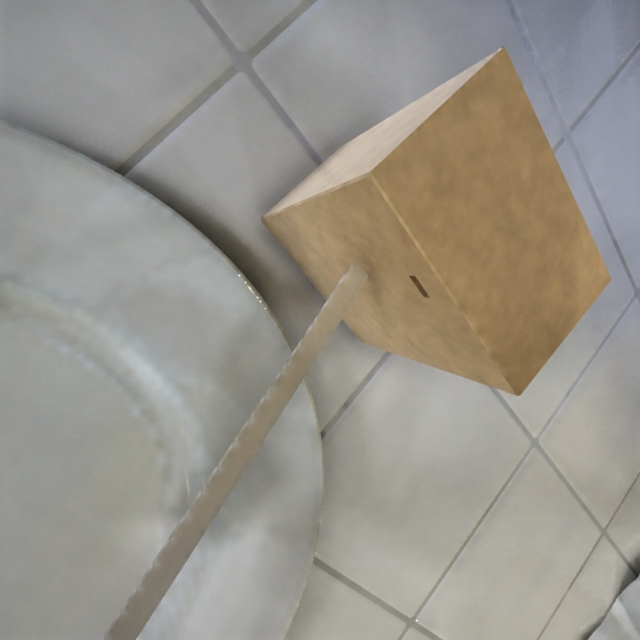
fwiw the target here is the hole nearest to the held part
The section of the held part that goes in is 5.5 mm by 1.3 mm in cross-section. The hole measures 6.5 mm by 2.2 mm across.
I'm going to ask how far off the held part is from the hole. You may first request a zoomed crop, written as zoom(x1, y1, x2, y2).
zoom(240, 150, 470, 380)
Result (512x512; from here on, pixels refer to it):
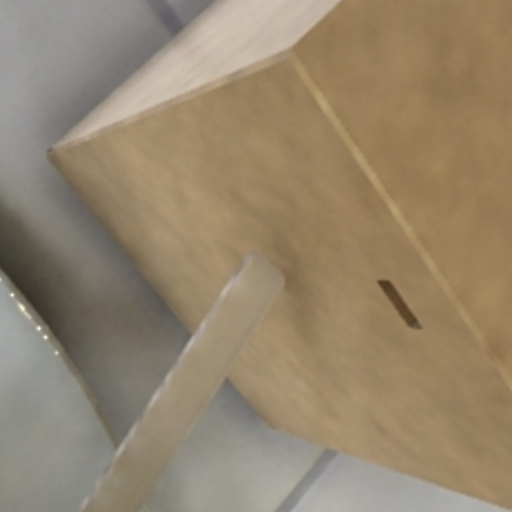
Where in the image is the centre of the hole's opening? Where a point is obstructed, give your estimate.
(399, 304)
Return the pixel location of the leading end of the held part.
(268, 265)
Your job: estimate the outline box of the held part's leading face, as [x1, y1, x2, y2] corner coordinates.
[249, 247, 288, 281]
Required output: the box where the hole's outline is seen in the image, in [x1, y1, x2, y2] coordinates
[375, 279, 424, 329]
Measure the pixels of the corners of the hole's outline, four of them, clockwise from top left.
(375, 279), (389, 280), (424, 329), (409, 328)
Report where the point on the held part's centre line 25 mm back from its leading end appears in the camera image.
(140, 459)
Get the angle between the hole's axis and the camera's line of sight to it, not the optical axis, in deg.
65 deg
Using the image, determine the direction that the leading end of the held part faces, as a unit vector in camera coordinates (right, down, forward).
[0.53, -0.79, 0.31]
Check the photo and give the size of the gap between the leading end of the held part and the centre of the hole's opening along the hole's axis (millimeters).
3.2 mm
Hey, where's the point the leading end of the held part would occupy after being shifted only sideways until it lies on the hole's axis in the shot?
(378, 327)
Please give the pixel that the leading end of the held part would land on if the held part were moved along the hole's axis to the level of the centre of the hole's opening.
(288, 245)
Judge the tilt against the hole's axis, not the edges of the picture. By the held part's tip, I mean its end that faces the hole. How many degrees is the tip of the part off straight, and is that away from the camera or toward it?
5°, away from the camera
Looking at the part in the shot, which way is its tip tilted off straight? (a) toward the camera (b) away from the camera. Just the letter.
b
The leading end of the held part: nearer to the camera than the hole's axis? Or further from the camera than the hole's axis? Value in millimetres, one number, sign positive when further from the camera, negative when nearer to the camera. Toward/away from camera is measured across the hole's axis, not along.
7.9
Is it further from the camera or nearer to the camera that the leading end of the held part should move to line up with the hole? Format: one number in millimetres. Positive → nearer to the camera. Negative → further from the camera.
7.9
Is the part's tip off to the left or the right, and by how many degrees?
The left, 11°
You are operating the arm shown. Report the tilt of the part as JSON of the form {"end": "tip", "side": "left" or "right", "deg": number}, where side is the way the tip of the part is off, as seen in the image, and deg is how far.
{"end": "tip", "side": "left", "deg": 11}
